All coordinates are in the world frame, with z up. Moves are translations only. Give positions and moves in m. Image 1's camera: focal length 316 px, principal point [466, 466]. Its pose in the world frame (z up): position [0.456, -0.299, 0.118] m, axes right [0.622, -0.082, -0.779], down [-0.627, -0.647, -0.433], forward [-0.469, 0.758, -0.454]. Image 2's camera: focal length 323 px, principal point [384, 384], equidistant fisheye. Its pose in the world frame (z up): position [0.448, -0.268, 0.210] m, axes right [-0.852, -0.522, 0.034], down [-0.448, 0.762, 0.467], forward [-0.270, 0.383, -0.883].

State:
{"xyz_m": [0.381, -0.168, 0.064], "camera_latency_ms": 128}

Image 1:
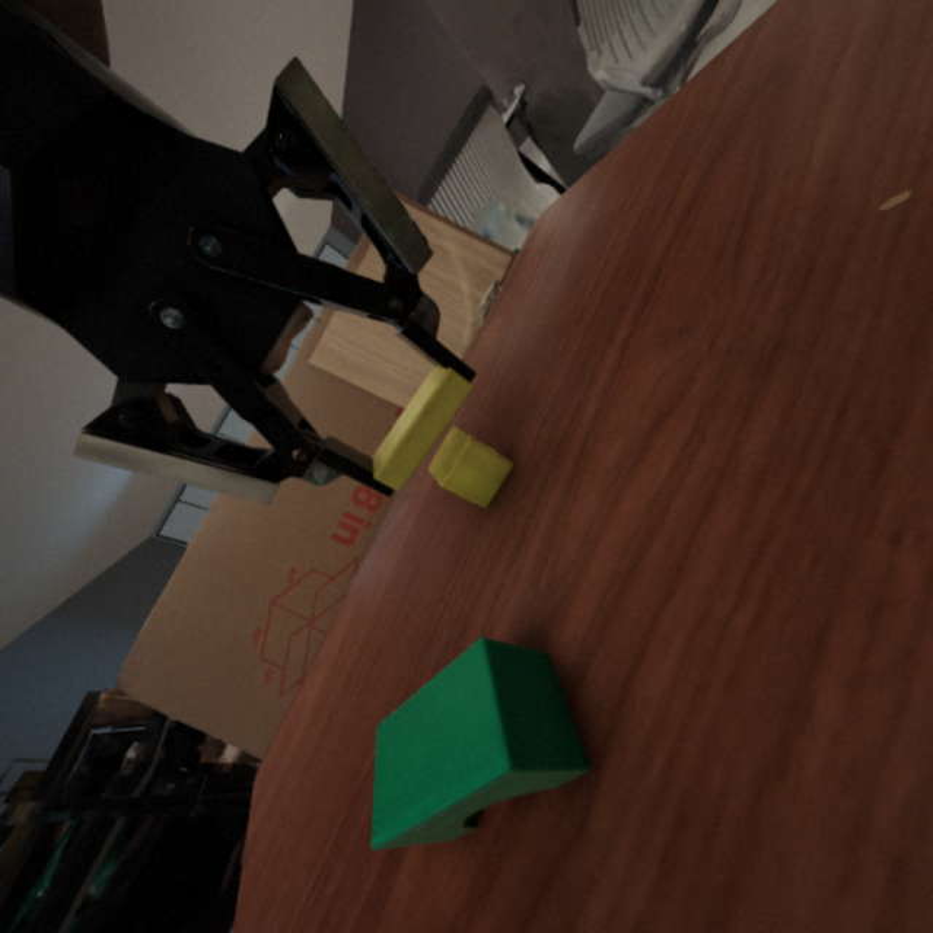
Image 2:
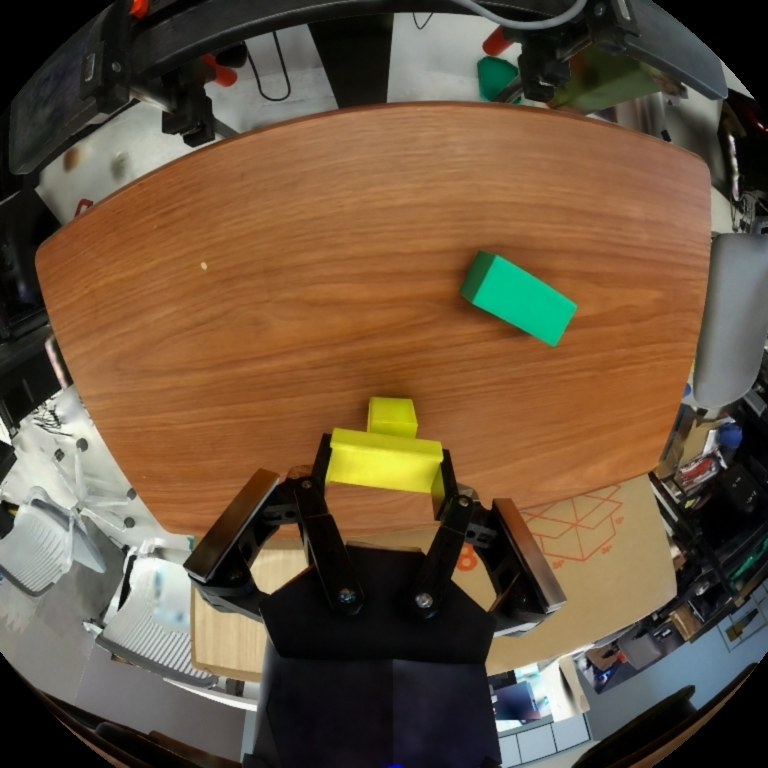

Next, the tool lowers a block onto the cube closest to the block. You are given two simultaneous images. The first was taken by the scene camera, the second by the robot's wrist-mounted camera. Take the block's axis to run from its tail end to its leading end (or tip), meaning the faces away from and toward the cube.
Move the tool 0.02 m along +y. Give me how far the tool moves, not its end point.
[0.000, 0.020, 0.000]
